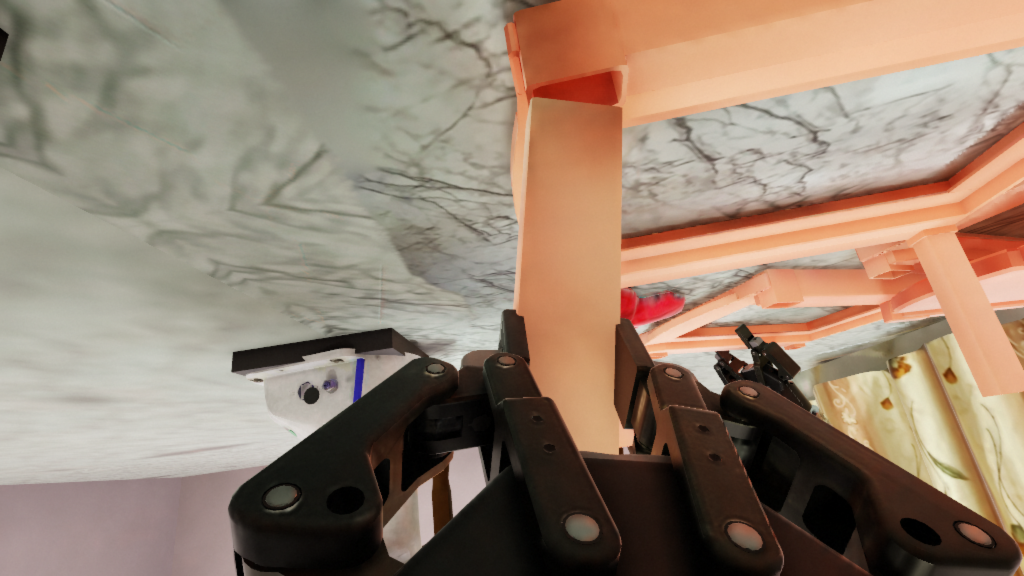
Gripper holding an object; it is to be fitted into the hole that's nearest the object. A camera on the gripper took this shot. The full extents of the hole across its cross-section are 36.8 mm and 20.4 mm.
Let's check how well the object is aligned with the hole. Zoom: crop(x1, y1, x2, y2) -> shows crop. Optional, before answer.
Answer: crop(340, 0, 860, 520)
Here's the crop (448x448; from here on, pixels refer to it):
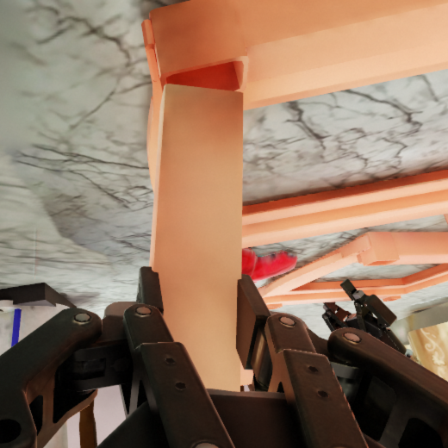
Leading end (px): (200, 101)
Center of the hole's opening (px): (204, 83)
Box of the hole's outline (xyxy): [163, 58, 244, 105]
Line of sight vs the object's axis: 55°
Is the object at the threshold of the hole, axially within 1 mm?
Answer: No
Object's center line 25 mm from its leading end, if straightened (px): (209, 146)
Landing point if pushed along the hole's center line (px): (196, 84)
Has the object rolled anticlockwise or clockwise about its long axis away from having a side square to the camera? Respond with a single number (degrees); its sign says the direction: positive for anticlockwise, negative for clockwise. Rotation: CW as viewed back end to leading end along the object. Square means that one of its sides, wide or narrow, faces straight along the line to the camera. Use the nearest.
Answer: -10
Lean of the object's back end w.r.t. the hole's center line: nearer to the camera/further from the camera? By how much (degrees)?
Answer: 3° further
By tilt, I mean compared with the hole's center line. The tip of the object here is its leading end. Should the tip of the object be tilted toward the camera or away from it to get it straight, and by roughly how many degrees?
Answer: Away from the camera, 3°
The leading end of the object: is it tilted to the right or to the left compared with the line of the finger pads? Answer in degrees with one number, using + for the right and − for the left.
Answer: 0
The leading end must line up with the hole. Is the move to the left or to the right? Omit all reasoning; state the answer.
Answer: Right
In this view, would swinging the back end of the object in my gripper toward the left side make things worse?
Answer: Yes
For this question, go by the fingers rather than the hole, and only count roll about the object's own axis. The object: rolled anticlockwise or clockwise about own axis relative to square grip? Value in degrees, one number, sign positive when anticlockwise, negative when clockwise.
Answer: 0
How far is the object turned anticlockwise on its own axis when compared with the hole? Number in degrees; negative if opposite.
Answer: -14
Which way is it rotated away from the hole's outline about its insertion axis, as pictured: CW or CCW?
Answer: CW
